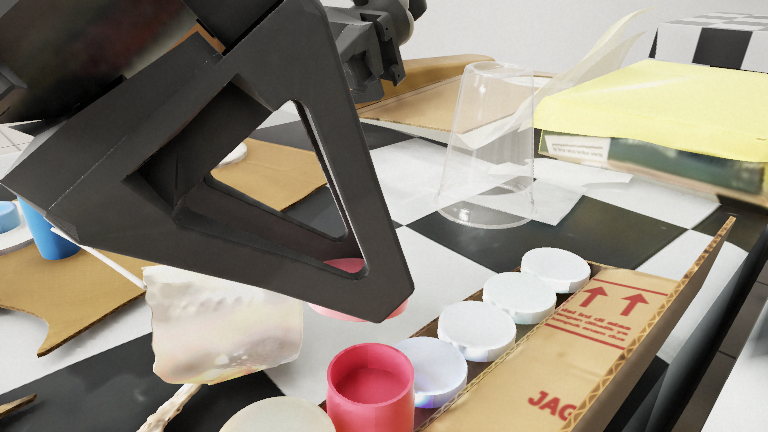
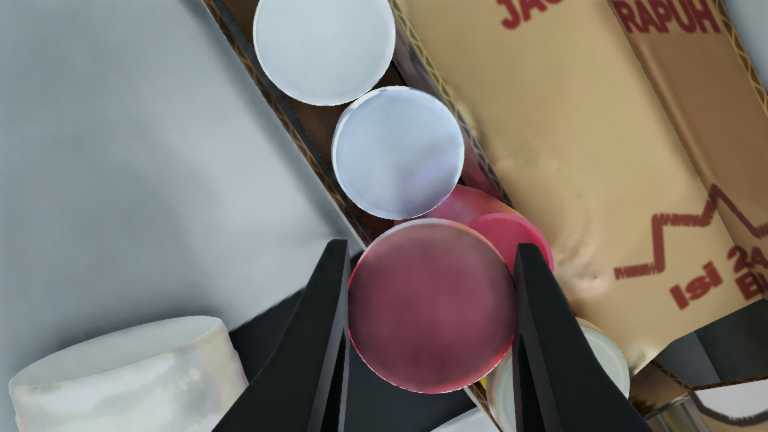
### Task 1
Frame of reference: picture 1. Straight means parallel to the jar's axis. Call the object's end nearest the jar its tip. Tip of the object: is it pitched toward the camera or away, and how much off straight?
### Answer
Toward, 14.7°
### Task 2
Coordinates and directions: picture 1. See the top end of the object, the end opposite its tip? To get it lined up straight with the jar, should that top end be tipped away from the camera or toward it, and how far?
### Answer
Toward the camera, 14.7 degrees.
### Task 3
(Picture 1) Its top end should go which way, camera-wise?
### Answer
Toward the camera.
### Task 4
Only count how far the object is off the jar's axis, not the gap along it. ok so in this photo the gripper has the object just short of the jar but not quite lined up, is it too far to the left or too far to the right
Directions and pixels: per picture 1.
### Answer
too far to the left
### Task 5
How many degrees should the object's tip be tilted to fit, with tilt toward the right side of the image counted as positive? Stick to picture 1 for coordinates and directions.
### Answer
4.1°
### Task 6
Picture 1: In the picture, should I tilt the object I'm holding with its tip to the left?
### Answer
No
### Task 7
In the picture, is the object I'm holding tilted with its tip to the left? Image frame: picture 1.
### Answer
Yes
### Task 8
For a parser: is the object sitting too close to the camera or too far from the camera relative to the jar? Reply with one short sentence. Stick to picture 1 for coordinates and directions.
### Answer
It is too far from the camera.
